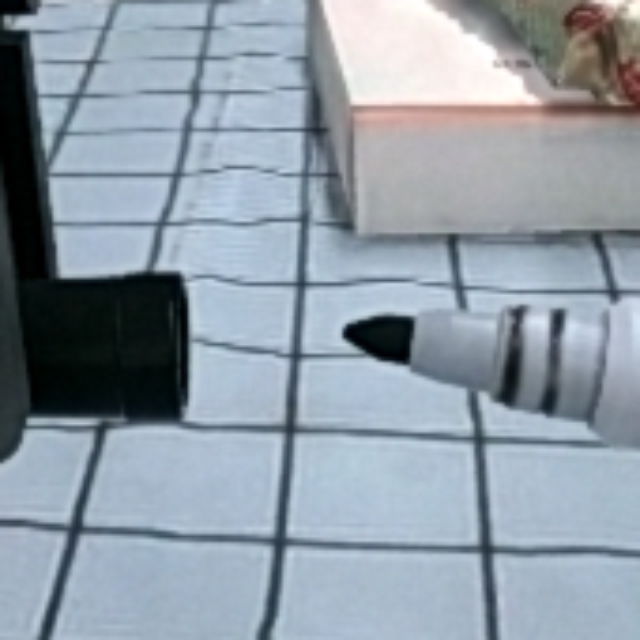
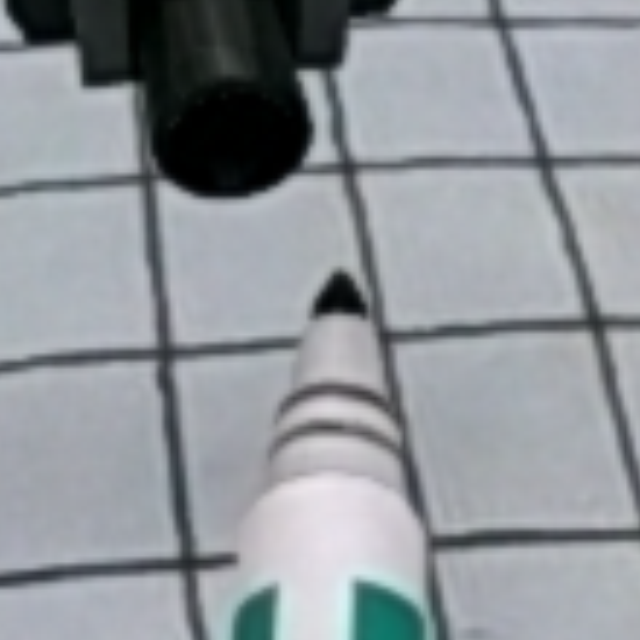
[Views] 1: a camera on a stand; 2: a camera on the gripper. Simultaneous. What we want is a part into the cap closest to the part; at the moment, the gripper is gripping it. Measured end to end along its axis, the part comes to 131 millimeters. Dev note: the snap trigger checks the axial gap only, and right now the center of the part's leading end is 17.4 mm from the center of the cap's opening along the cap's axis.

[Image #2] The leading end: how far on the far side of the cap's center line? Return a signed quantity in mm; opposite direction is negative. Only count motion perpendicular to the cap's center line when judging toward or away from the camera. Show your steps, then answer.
Image #2: leading end at (341, 274), cap at (233, 143)
Image #1: leading end at (343, 331), cap at (184, 347)
Let g be the gap along the axis, d the offset away from image #2's camera, and s the offset to the right in image #2
s ≈ 7.1 mm
In image #2 it looks 14.5 mm out along the axis: 0.64 g + 0.77 d - 0.02 s = 14.5
In image #1 it looks 18.0 mm out along the axis: 1.0 g + 0.06 d + 0.06 s = 18.0
Solving: g = 17.3 mm, d = 4.6 mm
So: 4.6
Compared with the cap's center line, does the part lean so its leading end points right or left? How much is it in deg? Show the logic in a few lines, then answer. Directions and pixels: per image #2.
Leading end at (341, 274)
30 mm back along its center line: (333, 526)
If it were straight, that would be at (400, 511)
The difference has a component of 68.6 px left
At about 11.72 px/mm, that's 68.6 / 11.72 = 5.9 mm
Its tail end leans asin(5.9 / 30) = 11° that way, so its leading end points right
So: right, 11°
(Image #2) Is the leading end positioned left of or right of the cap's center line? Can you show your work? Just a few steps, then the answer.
Leading end at (341, 274), cap at (233, 143)
Gap along the axis ≈ 17.4 mm
Pushed straight in, it lands at (311, 160)
Its miss has a component of 72.2 px right
Scale that way ≈ 10.16 px/mm
Offset = 72.2 / 10.16 = 7.1 mm
So: right
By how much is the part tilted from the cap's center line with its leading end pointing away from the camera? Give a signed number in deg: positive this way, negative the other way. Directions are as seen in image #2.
-1
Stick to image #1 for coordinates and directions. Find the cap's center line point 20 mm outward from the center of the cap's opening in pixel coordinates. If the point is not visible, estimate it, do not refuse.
(371, 344)
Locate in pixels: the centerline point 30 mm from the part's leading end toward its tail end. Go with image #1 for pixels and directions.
(604, 370)
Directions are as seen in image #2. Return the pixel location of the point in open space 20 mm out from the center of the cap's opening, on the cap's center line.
(262, 276)
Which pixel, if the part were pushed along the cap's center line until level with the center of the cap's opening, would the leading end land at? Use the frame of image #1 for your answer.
(190, 333)
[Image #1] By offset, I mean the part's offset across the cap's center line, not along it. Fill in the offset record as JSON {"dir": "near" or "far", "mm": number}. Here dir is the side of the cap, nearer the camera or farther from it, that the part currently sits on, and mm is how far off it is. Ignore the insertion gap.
{"dir": "far", "mm": 8.4}
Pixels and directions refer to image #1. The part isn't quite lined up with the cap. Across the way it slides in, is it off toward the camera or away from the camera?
away
